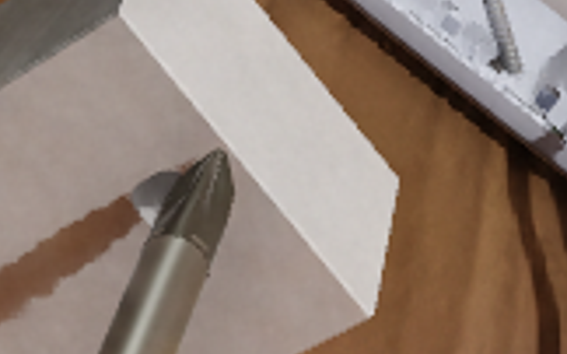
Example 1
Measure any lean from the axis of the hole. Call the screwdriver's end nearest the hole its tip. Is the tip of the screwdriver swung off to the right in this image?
Yes.
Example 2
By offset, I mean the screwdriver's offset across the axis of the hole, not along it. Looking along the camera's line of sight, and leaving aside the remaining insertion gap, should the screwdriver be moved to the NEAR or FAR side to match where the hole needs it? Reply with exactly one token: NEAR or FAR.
FAR
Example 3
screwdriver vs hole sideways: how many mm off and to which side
3 mm, right
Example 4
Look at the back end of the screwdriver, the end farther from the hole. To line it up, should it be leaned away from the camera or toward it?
Toward it
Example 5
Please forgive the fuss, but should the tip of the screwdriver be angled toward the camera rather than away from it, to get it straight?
No
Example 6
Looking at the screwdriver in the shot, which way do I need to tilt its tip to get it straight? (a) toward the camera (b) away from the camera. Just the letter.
b
